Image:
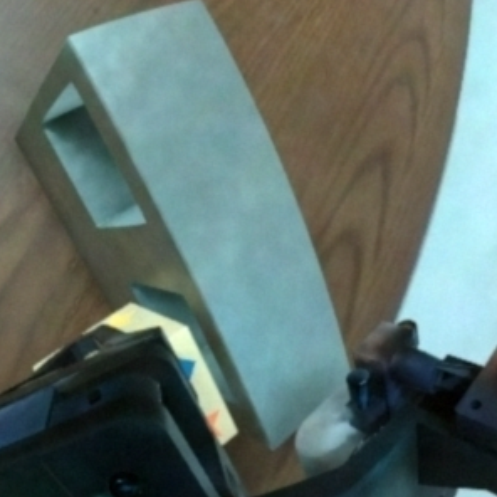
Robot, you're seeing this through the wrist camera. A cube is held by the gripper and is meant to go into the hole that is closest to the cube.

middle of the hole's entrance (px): [179, 339]
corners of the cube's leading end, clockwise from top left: [131, 301], [188, 325], [239, 432], [179, 389]
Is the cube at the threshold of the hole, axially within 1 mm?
no
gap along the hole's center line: 0.006 m
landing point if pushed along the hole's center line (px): [193, 355]
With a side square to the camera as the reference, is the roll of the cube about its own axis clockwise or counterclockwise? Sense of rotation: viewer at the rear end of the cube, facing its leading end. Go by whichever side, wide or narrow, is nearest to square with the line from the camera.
clockwise
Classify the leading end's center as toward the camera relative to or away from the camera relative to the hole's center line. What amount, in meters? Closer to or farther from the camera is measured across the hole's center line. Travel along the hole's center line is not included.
Can't tell exactly from this view: probably between 0.008 m toward and 0.002 m away. A closer look or another angle would help.
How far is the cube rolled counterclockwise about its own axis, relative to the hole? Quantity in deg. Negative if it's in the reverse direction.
-1
